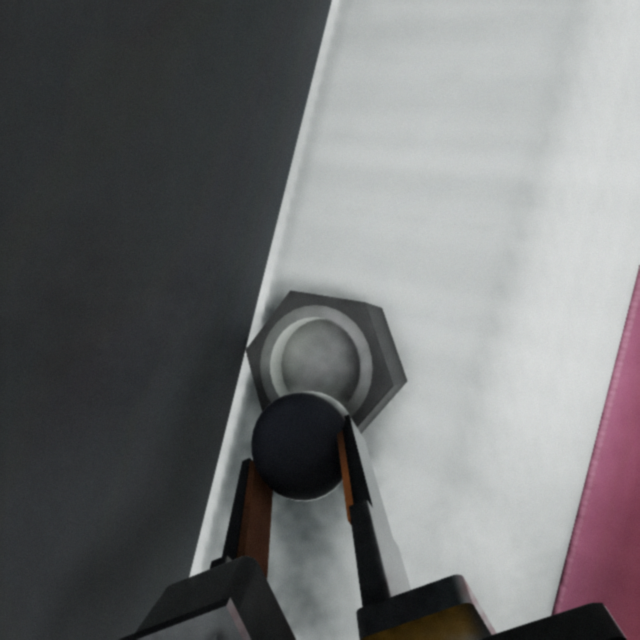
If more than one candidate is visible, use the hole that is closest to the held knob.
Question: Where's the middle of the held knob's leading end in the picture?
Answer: [310, 440]
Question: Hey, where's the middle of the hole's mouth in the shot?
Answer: [312, 366]
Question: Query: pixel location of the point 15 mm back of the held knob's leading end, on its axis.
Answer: [300, 445]
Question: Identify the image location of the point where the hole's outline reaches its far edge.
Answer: [271, 379]
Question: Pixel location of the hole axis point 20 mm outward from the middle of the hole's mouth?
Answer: [294, 368]
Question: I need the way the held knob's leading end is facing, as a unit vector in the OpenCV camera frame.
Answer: [0.24, 0.13, 0.96]
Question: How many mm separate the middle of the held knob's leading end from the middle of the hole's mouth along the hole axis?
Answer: 17 mm
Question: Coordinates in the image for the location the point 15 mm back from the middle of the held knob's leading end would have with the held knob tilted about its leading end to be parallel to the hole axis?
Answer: [295, 447]
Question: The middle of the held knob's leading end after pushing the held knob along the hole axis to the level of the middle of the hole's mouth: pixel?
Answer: [325, 433]
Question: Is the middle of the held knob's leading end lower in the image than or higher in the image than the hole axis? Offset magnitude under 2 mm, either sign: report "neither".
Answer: lower
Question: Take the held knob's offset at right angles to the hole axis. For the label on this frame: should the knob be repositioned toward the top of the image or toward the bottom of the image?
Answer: Top
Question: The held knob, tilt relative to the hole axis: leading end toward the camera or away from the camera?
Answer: away
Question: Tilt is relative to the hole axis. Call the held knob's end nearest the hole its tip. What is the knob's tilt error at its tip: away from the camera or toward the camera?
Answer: The tip is off by 10.6° away from the camera.
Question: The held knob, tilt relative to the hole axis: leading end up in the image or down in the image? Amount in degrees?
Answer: down, 0.9°
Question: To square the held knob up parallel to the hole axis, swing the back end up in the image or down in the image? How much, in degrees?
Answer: down, 0.9°
